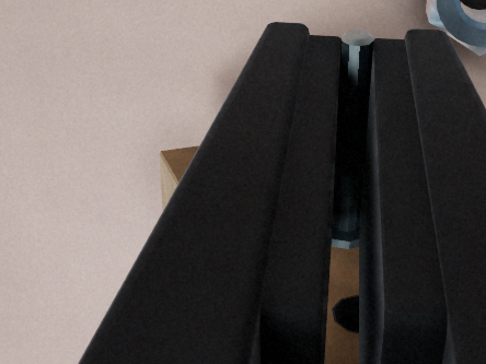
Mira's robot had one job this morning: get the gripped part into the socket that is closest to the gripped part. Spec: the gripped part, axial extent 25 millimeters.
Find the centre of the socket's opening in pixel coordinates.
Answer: [362, 314]

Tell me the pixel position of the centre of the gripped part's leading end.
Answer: [344, 239]

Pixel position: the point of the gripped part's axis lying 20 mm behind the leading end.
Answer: [354, 81]

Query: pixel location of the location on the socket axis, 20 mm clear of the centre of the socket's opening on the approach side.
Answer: [379, 170]

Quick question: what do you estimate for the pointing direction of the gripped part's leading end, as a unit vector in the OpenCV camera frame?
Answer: [-0.03, 0.77, 0.63]

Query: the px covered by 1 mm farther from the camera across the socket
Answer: 5.2

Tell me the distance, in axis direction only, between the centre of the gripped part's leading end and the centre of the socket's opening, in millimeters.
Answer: 11.7 mm

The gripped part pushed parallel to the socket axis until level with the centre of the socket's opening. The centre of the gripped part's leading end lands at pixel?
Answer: [337, 320]

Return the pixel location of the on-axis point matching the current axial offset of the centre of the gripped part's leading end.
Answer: [371, 234]

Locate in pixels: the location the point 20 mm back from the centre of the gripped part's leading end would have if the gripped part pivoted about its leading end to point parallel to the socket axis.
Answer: [361, 69]

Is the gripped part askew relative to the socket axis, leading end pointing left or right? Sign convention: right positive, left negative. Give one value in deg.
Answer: 1

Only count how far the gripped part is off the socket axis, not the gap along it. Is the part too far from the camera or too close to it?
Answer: Too close to the camera, by 1.7 mm.

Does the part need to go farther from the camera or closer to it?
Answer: Farther from the camera, by 1.7 mm.

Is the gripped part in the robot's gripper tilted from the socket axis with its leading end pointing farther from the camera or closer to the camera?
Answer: farther

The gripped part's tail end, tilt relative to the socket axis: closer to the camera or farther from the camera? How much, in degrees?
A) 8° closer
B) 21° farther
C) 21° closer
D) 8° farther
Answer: A

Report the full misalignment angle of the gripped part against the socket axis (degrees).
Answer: 8°
